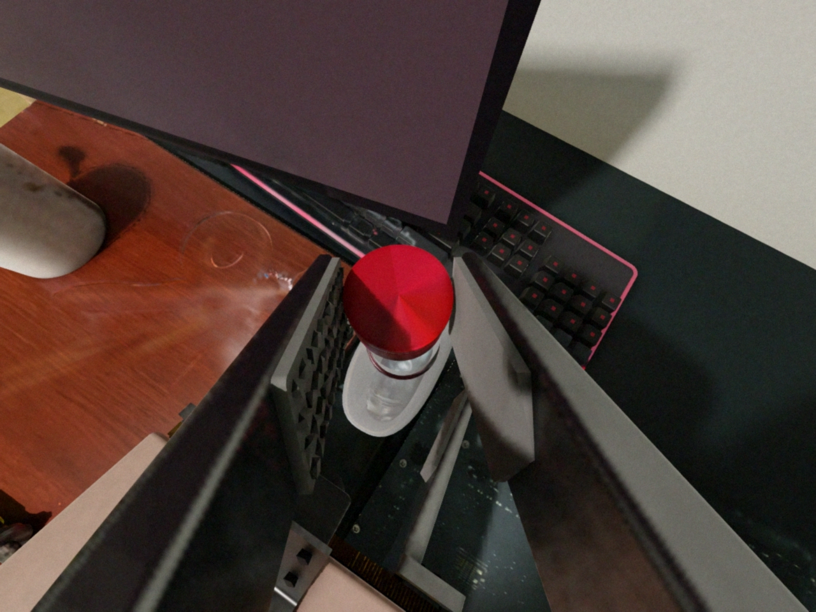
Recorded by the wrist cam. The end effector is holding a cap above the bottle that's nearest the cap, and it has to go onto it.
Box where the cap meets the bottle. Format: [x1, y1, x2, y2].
[300, 210, 500, 410]
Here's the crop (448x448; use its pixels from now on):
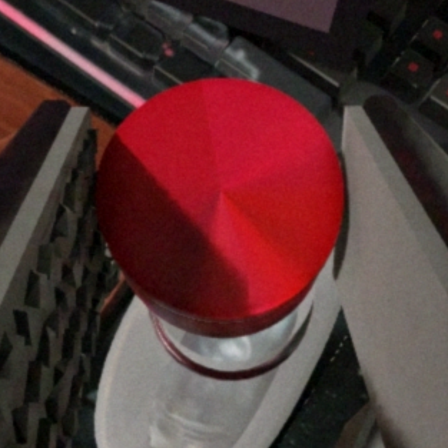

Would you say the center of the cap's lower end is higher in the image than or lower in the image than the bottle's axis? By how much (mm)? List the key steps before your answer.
Leading end at [221, 229], bottle at [232, 276]
Gap along the axis ≈ 8.1 mm
Pushed straight on, it lands at [221, 243]
Its miss has a component of 33.4 px up in the image
Scale that way ≈ 6.46 px/mm
Offset = 33.4 / 6.46 = 5.2 mm
So: Higher, 5.2 mm

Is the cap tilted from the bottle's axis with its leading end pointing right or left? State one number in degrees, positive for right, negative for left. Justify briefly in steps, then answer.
Leading end at [221, 229]
10 mm back along its center line: [221, 209]
If it were straight, that would be at [221, 209]
The difference has a component of 0.2 px left
At about 7.86 px/mm, that's 0.2 / 7.86 = 0.0 mm
Its upper end leans asin(0.0 / 10) = 0° that way
So: 0
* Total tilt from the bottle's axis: 0 degrees
